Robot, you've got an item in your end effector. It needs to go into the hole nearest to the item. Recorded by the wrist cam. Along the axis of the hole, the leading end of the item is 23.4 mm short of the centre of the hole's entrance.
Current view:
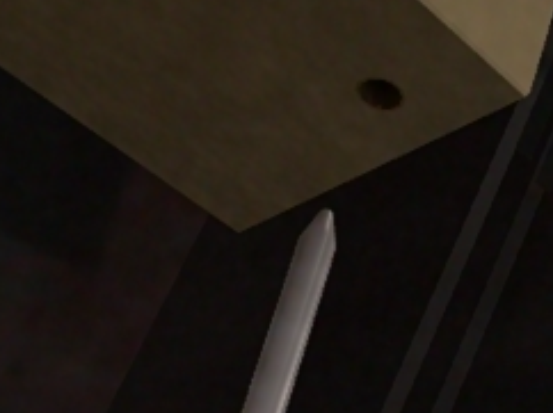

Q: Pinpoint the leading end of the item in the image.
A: (326, 213)
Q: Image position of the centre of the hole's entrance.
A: (380, 94)
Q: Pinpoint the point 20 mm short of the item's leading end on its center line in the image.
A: (290, 324)
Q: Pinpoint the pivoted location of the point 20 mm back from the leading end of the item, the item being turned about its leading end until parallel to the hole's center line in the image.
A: (283, 342)
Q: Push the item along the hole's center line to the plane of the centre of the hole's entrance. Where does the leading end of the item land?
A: (374, 72)
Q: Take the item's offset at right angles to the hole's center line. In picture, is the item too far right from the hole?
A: No
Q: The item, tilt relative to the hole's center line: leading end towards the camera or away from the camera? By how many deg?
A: 13° away
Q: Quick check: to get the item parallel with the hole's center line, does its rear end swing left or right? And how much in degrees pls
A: 1° left
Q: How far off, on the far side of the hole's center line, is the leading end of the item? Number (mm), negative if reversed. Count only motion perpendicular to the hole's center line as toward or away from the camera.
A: -4
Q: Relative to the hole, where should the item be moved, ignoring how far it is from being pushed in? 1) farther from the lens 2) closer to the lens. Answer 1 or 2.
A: 1
